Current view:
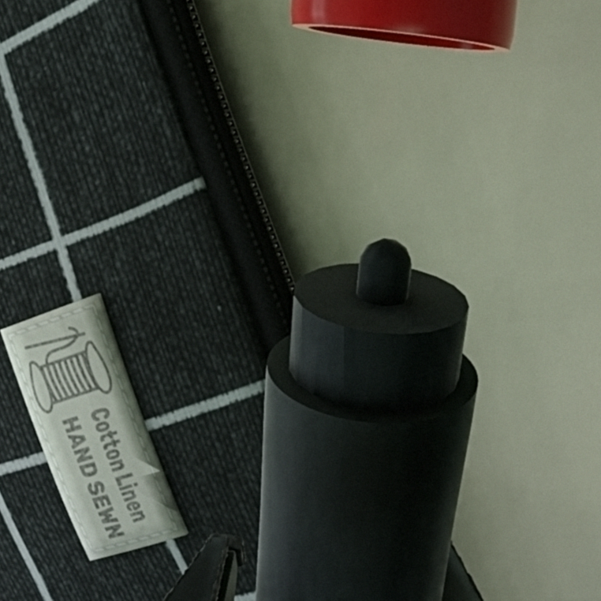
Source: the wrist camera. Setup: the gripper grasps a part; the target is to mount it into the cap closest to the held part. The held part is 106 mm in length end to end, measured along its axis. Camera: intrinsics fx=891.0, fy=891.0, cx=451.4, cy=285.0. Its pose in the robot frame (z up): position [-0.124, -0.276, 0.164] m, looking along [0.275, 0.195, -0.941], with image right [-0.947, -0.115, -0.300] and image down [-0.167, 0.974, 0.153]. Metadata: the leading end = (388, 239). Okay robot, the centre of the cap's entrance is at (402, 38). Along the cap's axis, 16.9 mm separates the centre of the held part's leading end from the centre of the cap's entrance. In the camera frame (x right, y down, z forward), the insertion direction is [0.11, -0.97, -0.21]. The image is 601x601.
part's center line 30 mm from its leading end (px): (356, 528)
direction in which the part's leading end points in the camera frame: [0.13, -0.92, -0.38]
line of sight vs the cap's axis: 87°
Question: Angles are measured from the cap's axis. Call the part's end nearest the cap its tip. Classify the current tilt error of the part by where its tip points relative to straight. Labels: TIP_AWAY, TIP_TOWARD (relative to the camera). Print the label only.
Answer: TIP_TOWARD
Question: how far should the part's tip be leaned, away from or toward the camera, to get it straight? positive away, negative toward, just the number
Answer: +10°
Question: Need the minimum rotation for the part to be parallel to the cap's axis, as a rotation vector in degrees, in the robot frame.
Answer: [9, 0, 4]
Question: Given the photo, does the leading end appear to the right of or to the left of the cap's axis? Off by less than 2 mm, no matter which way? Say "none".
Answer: none
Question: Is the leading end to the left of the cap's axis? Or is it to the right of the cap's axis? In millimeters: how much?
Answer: right, 0.4 mm
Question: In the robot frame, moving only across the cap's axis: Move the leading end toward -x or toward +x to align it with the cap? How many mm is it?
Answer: +x, 3.0 mm
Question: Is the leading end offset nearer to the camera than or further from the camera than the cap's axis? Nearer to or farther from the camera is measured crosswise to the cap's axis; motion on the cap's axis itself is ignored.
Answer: nearer
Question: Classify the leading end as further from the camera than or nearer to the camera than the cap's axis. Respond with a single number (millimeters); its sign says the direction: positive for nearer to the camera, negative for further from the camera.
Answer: 7.2
